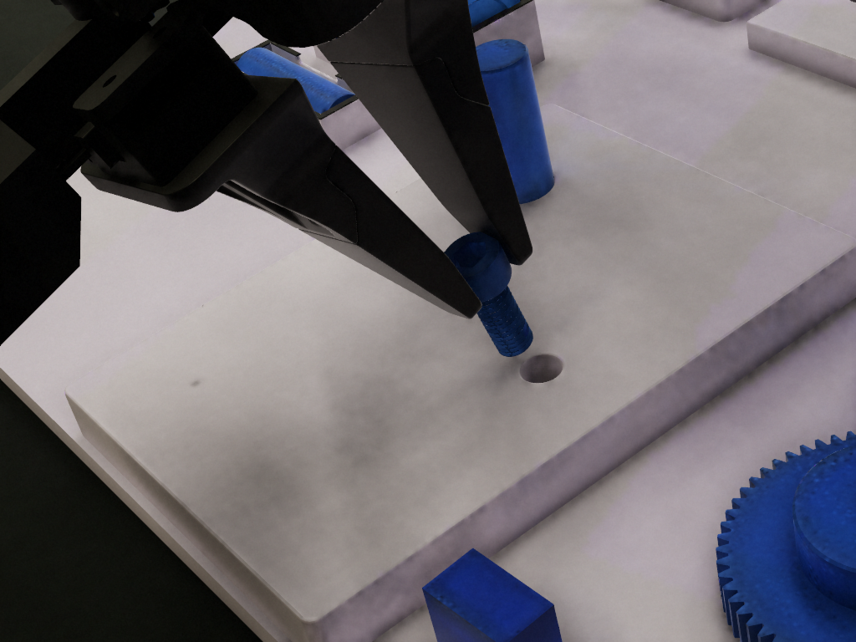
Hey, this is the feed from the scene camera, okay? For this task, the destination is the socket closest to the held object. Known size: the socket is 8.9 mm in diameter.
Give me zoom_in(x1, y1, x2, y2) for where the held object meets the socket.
zoom_in(430, 180, 650, 400)
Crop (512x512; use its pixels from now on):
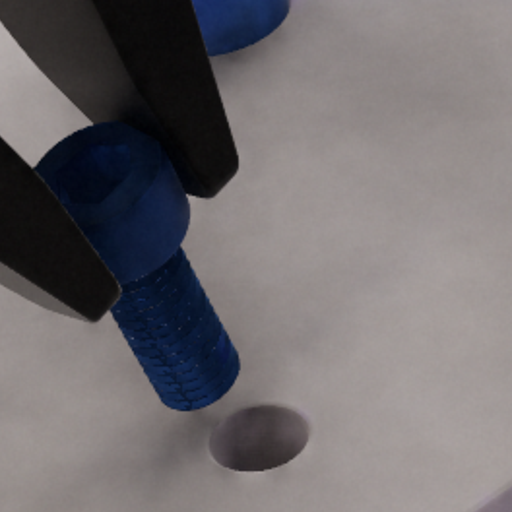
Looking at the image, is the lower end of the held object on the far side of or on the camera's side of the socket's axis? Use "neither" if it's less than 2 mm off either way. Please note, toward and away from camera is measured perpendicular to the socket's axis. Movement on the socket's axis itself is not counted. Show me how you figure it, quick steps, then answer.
Bottom at (199, 378), socket at (258, 437)
Gap along the axis ≈ 4.2 mm
Pushed straight in, it lands at (207, 414)
Its miss has a component of 32.8 px away from the camera
Scale that way ≈ 6.77 px/mm
Offset = 32.8 / 6.77 = 4.8 mm
Answer: Far side
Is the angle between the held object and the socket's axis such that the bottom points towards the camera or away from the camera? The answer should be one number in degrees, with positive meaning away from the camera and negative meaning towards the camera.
8
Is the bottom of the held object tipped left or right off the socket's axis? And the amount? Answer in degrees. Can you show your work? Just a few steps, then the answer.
Bottom at (199, 378)
20 mm back along its center line: (123, 234)
If it were straight, that would be at (162, 203)
The difference has a component of 44.3 px left
At about 11.33 px/mm, that's 44.3 / 11.33 = 3.9 mm
Its rear end leans asin(3.9 / 20) = 11° that way, so its bottom points right
Answer: Right, 11°
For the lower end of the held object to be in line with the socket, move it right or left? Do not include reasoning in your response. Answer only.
Right
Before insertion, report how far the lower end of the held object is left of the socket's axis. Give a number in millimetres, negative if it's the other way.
4.2
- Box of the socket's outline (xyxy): [210, 405, 307, 468]
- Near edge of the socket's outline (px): (265, 467)
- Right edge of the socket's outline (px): (307, 426)
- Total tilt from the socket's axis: 14°
